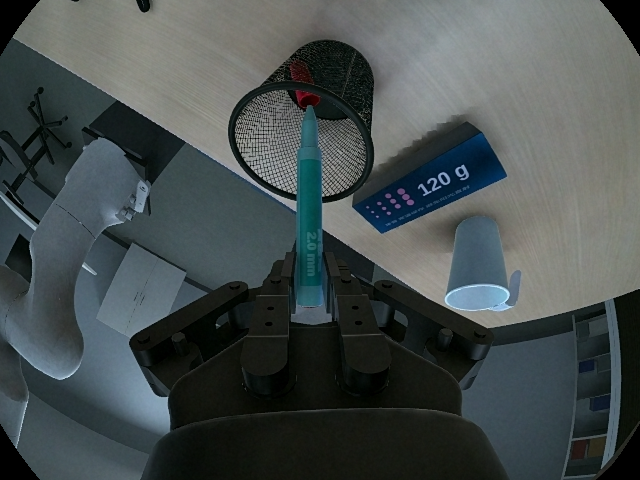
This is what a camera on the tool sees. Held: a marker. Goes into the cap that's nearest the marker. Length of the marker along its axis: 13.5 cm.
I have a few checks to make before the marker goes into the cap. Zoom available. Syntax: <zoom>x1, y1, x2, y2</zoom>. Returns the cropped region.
<zoom>270, 50, 370, 150</zoom>
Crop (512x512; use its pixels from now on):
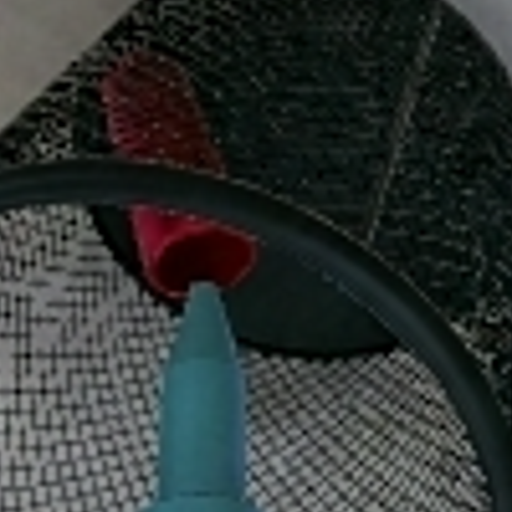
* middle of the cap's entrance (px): (201, 263)
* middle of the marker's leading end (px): (204, 285)
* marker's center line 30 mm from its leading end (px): (202, 479)
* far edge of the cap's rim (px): (210, 289)
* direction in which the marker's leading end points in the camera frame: [-0.01, -1.00, 0.03]
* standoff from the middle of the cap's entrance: 11.1 mm
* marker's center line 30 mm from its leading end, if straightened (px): (259, 460)
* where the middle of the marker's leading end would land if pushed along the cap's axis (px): (185, 228)

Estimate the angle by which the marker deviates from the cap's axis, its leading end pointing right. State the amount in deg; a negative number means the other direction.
15

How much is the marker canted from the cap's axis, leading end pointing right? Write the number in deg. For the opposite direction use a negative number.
15

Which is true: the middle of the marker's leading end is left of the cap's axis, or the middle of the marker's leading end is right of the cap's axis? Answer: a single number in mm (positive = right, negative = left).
-0.7

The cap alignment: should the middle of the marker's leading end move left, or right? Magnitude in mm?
right, 0.7 mm

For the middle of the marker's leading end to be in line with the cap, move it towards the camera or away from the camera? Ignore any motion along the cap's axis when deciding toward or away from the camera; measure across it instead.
away
